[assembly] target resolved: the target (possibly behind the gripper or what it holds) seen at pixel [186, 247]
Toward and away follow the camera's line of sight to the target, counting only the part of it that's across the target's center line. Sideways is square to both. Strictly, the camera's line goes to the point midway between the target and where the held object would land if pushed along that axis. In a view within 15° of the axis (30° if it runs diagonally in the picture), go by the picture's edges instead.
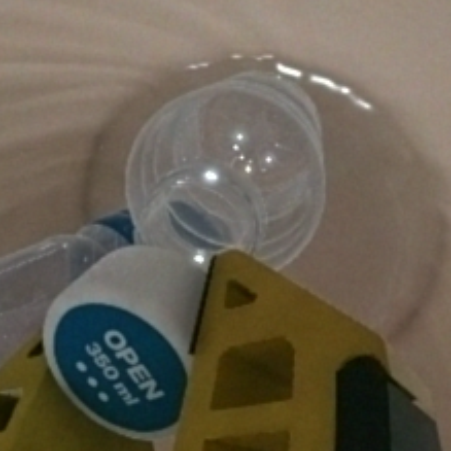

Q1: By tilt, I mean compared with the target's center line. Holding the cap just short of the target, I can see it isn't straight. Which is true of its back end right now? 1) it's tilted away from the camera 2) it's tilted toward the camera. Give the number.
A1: 1
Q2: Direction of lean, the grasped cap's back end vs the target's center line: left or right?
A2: left
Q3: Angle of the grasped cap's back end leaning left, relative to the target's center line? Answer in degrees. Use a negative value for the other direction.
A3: 7
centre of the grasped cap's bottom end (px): (157, 324)
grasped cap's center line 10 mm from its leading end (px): (131, 355)
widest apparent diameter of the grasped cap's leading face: 171 px
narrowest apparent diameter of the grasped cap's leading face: 130 px
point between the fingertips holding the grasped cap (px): (162, 282)
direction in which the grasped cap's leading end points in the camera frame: [0.40, -0.44, 0.80]
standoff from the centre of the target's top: 30.8 mm
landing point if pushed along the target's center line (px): (196, 256)
